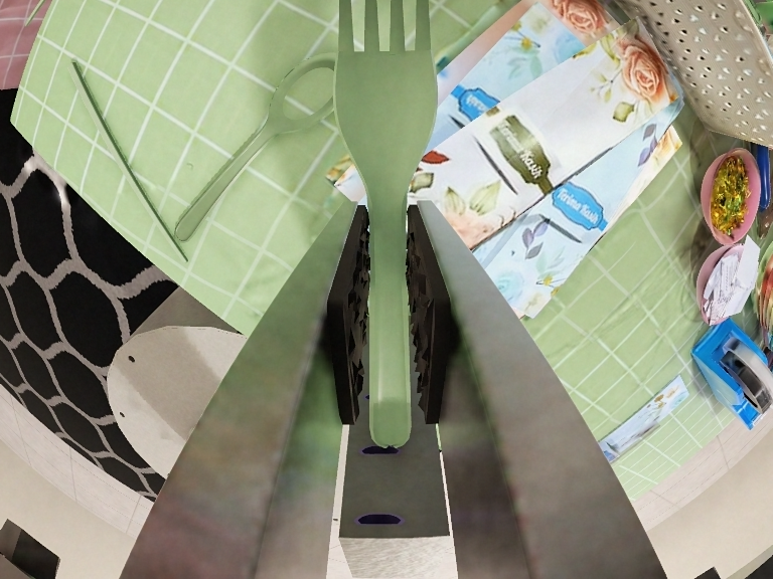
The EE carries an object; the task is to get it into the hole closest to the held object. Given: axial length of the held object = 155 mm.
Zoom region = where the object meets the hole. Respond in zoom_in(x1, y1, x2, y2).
zoom_in(320, 320, 520, 520)
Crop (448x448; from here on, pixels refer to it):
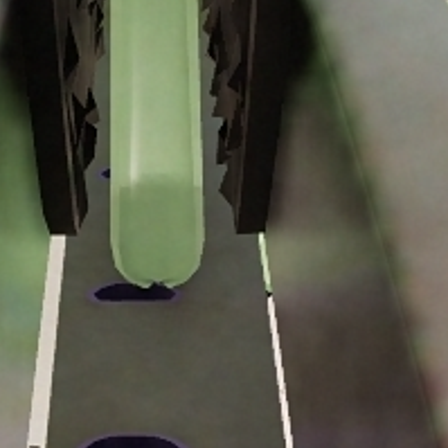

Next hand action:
Shift the object 0.4 cm to the left and 1.0 cm away from the viewer. Then guide it straight in.

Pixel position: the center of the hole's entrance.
[134, 291]

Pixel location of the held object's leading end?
[157, 283]

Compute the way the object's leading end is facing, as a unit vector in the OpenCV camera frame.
[0.01, 0.88, 0.47]

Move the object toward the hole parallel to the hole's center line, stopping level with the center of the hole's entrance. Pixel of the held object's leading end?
[158, 332]
